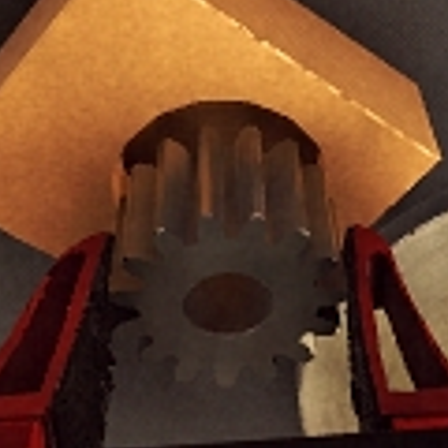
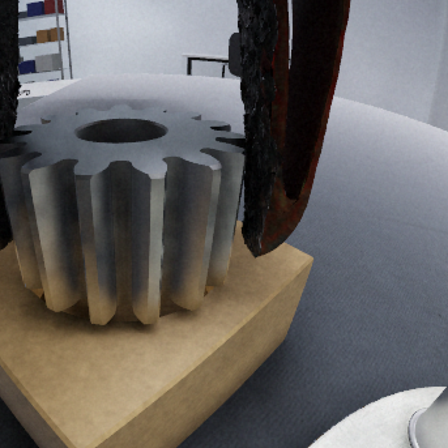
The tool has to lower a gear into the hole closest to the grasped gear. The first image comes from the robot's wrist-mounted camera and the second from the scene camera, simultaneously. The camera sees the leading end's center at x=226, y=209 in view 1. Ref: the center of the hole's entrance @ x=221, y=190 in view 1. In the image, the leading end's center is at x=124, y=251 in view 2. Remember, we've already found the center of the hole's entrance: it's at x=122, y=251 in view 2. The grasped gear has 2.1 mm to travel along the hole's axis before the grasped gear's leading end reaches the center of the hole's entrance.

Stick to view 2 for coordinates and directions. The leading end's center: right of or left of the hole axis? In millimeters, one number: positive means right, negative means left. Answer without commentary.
0

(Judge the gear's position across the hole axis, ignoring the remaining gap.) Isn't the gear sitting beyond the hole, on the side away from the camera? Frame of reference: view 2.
No

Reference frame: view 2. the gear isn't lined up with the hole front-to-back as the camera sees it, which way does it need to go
back, away from the camera

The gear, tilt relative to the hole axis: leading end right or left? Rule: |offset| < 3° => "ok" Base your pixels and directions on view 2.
ok

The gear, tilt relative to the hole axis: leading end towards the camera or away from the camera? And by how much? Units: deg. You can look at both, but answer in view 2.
Away, 1°

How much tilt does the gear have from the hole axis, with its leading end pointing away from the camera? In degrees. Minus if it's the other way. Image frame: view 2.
+1
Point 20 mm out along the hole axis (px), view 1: x=221, y=260
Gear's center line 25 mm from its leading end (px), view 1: x=228, y=304
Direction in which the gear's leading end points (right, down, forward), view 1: [-0.05, -0.49, 0.87]
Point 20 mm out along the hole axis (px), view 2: x=119, y=162
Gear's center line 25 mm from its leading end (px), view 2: x=120, y=131
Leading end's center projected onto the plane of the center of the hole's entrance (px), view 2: x=124, y=260
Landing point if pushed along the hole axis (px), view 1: x=226, y=202

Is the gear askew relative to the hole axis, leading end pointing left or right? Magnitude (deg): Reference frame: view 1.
Left, 1°
